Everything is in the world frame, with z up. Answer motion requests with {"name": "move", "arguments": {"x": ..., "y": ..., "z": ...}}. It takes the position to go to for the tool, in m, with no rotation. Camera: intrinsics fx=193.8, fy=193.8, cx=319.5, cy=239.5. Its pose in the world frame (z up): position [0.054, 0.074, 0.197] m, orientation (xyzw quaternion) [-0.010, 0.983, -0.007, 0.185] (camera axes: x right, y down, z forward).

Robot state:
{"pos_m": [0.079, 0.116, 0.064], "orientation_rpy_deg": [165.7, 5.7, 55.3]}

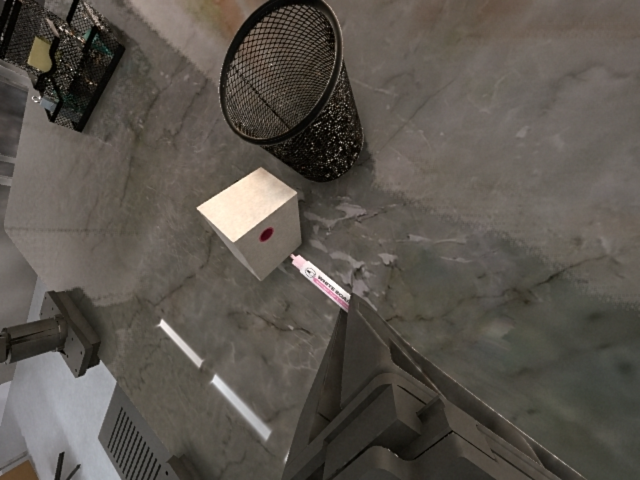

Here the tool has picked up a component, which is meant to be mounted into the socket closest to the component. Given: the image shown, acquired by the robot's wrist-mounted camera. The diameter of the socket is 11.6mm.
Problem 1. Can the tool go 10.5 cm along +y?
{"name": "move", "arguments": {"x": 0.079, "y": 0.221, "z": 0.064}}
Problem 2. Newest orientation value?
[165.7, 5.7, 55.3]
